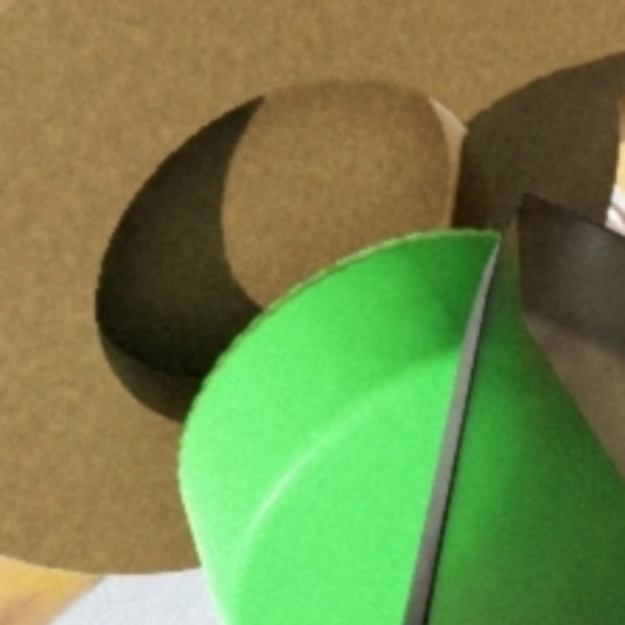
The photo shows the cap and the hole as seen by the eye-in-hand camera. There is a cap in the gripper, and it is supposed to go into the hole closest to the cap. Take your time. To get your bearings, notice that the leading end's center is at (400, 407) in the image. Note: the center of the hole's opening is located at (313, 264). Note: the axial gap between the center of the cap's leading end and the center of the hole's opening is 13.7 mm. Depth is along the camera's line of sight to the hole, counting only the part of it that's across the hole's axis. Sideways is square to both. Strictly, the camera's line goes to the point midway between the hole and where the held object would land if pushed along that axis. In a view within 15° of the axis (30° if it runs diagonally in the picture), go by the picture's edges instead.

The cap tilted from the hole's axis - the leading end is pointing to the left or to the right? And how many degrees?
right, 5°
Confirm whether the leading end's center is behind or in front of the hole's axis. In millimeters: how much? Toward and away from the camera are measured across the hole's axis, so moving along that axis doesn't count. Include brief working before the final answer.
Leading end at (400, 407), hole at (313, 264)
Gap along the axis ≈ 13.7 mm
Pushed straight in, it lands at (330, 306)
Its miss has a component of 43.7 px away from the viewer
Scale that way ≈ 8.48 px/mm
Offset = 43.7 / 8.48 = 5.2 mm
Final answer: behind, 5.2 mm
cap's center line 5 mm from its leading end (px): (426, 455)
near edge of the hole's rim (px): (213, 120)
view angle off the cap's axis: 51°
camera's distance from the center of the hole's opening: 8.4 cm
